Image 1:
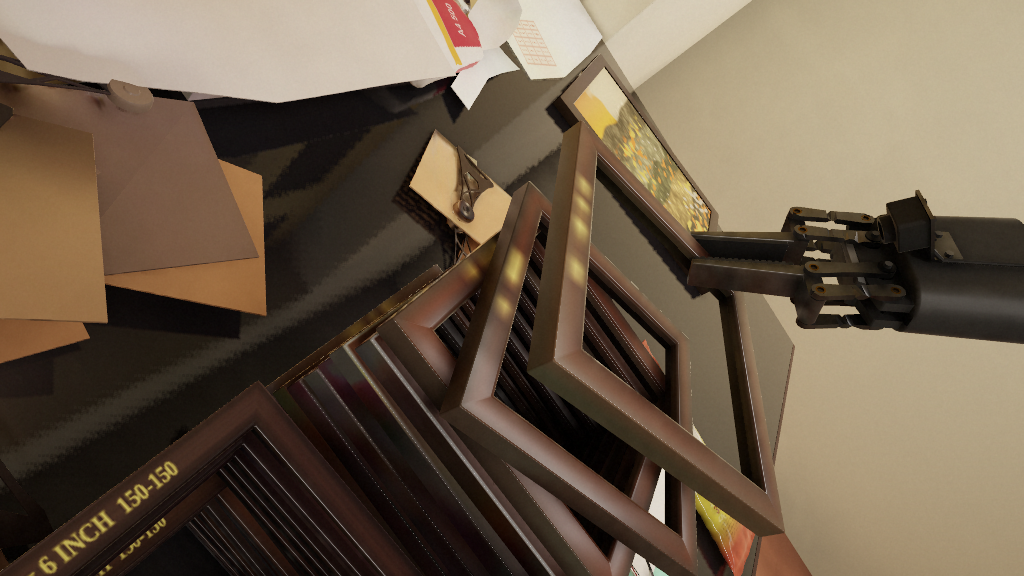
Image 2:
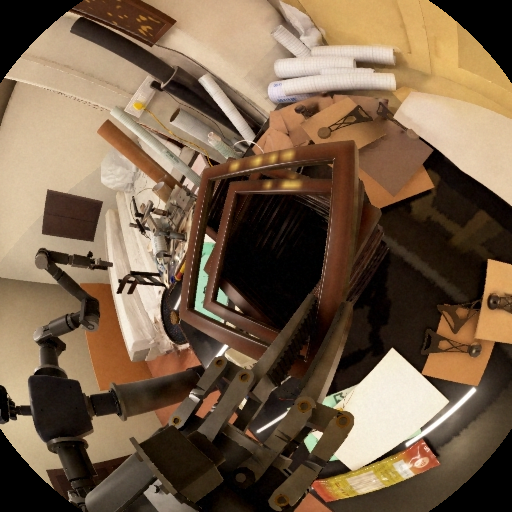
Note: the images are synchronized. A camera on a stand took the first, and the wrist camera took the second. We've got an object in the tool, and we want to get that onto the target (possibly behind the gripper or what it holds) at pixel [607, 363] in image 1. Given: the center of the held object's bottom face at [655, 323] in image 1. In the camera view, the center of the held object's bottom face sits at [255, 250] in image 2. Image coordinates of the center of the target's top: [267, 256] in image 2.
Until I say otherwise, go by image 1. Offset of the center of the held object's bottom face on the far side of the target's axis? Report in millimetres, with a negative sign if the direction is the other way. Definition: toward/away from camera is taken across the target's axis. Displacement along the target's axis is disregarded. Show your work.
Image 1: leading end at [655, 323], target at [607, 363]
Image 2: leading end at [255, 250], target at [267, 256]
Let g be the gap along the axis, d the offset away from image 1's camera, and s the offset downward in image 1
s ≈ -9.5 mm
In image 1 it looks 33.9 mm out along the axis: 0.86 g + 0.52 d + 0.01 s = 33.9
In image 2 it looks 11.8 mm out along the axis: 0.57 g - 0.61 d + 0.54 s = 11.8
Solving: g = 36.0 mm, d = 5.9 mm
=> 5.9

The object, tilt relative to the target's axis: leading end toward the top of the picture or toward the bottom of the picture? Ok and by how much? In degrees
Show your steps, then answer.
Leading end at [655, 323]
10 mm back along its center line: [670, 317]
If it were straight, that would be at [670, 317]
The difference has a component of 0.1 px toward the bottom of the picture
At about 1.81 px/mm, that's 0.1 / 1.81 = 0.1 mm
Its back end leans asin(0.1 / 10) = 1° that way, so its leading end points toward the top of the picture
=> 1° up

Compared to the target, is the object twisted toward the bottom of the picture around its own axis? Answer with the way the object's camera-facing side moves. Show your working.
Across its leading end, its midline runs from [547, 227] to [739, 398]
Matched to the target, that would run from [549, 219] to [740, 407]
So it's rolled about 4° toward the bottom of the picture
=> yes

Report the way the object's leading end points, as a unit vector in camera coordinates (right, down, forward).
[-0.70, 0.41, 0.59]

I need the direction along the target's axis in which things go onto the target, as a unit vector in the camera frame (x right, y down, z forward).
[-0.69, 0.42, 0.59]

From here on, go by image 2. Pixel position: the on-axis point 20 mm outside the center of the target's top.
[256, 254]

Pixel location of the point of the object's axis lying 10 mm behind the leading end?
[248, 248]

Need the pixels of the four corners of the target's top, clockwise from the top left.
[230, 181], [362, 179], [320, 367], [202, 307]

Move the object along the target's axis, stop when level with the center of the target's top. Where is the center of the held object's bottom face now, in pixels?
[276, 255]

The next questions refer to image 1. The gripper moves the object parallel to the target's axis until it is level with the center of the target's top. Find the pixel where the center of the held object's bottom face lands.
[605, 346]
